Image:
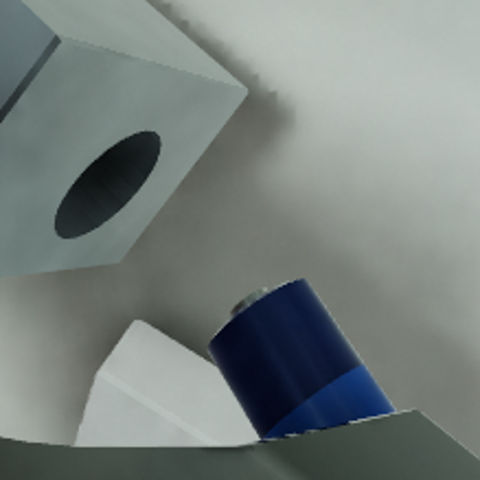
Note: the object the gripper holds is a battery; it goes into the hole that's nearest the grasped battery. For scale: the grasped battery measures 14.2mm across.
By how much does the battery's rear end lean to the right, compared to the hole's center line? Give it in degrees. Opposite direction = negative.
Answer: -12
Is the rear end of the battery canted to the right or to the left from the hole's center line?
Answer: Left
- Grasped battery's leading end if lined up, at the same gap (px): (236, 314)
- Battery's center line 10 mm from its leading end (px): (297, 376)
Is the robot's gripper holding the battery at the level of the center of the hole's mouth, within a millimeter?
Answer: No
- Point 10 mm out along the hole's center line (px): (162, 238)
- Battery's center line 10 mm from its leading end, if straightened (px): (311, 363)
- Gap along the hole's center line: 23.1 mm
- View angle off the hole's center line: 67°
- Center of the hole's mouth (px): (109, 185)
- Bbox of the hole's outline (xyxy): [54, 130, 161, 239]
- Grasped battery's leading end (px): (248, 301)
